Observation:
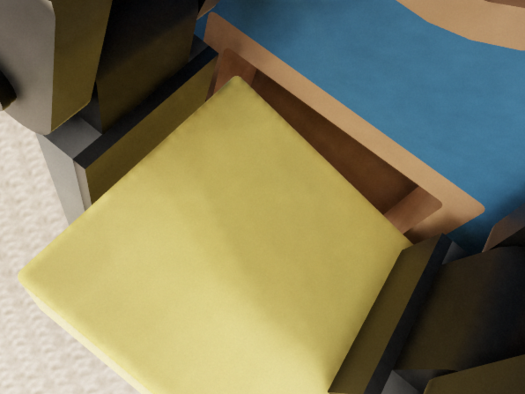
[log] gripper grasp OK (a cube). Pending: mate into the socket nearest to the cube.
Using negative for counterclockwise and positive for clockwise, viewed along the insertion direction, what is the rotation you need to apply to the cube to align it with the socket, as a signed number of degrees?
-12°
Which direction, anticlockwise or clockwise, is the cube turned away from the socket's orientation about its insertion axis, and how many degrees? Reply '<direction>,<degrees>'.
clockwise,12
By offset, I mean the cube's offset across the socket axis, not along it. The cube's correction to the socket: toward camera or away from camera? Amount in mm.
Toward camera, 2.1 mm.
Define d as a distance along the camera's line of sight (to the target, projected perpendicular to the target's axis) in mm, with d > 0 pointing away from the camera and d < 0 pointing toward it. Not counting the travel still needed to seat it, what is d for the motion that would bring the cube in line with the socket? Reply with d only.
-2.1
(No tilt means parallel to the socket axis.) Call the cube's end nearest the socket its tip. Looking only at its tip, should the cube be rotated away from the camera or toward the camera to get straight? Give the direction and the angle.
Away from the camera, 2°
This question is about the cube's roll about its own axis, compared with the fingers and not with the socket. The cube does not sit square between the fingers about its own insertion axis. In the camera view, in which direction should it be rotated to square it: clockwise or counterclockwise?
Counterclockwise
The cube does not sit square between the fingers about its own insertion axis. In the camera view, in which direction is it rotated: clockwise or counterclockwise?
Clockwise
